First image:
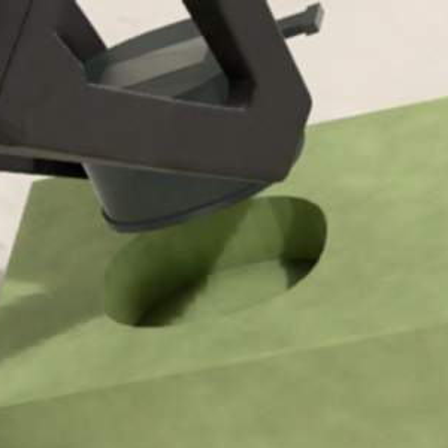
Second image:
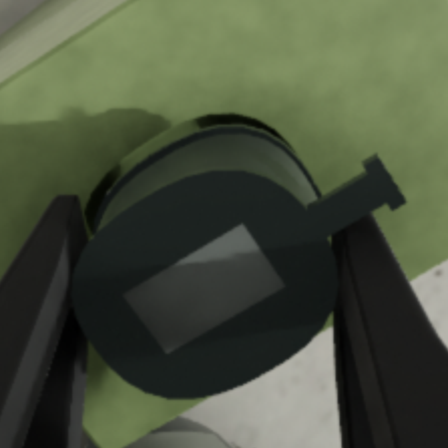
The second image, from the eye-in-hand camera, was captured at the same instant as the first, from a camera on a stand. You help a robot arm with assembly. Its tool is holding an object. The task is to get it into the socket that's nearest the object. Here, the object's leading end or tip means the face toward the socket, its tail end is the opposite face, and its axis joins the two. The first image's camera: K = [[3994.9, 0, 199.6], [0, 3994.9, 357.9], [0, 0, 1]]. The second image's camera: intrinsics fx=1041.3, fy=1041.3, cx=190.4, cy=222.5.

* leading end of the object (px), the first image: (205, 177)
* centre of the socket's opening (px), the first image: (213, 260)
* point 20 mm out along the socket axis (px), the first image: (172, 155)
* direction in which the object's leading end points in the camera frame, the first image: [0.39, 0.82, 0.43]
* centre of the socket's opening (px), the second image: (201, 223)
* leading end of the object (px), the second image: (209, 230)
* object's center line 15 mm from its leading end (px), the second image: (205, 273)
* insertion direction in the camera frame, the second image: [-0.08, -0.39, 0.92]
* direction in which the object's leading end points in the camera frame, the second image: [0.06, -0.36, 0.93]
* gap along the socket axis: 13 mm
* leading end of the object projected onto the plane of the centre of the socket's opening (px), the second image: (202, 197)
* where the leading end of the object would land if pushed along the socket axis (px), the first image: (231, 244)
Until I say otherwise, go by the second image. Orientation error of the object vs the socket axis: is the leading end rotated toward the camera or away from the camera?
away
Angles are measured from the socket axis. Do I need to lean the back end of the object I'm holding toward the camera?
No.
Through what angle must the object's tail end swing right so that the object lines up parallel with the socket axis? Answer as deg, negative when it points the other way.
7.2
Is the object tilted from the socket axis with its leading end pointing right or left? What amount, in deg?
7.2° right
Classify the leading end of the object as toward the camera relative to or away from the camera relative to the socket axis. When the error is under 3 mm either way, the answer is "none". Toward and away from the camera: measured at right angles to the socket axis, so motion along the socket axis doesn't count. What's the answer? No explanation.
toward
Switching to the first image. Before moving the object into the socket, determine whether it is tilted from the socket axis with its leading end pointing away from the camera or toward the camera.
toward
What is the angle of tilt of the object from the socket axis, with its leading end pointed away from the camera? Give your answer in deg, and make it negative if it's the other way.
-6.8
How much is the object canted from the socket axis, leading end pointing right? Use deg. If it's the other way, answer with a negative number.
3.8
